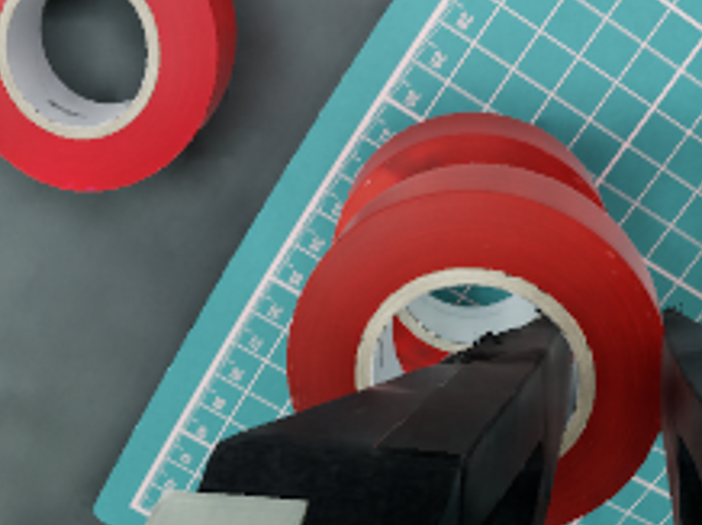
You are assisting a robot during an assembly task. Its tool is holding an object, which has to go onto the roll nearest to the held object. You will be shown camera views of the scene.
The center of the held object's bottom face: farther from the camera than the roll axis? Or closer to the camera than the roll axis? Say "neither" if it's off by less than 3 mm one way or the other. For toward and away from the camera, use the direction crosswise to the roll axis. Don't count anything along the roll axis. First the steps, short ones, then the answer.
Leading end at [485, 335], roll at [473, 277]
Gap along the axis ≈ 37.7 mm
Pushed straight on, it lands at [480, 247]
Its miss has a component of 29.0 px closer to the camera
Scale that way ≈ 4.48 px/mm
Offset = 29.0 / 4.48 = 6.5 mm
So: Closer

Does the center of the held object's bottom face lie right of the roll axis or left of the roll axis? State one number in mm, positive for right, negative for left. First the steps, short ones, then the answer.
Leading end at [485, 335], roll at [473, 277]
Gap along the axis ≈ 37.7 mm
Pushed straight on, it lands at [480, 247]
Its miss has a component of 8.3 px right
Scale that way ≈ 4.9 px/mm
Offset = 8.3 / 4.9 = 1.7 mm
So: 1.7

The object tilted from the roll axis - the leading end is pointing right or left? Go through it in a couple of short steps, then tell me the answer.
Leading end at [485, 335]
10 mm back along its center line: [480, 359]
If it were straight, that would be at [487, 364]
The difference has a component of 6.8 px left
At about 6.22 px/mm, that's 6.8 / 6.22 = 1.1 mm
Its back end leans asin(1.1 / 10) = 6° that way, so its leading end points right
So: Right

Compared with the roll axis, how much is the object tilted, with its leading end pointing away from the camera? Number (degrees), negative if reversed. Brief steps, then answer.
If it were straight, the object would be seen about 28° from end-on
It's seen about 23° from end-on
Its back end leans 28 - 23 = 5° closer to the camera, so its leading end points farther from the camera
So: 5
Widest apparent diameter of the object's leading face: 348 px
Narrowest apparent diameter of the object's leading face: 321 px
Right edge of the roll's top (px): [621, 270]
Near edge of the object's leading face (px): [480, 161]
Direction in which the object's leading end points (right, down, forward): [0.00, -0.26, 0.97]
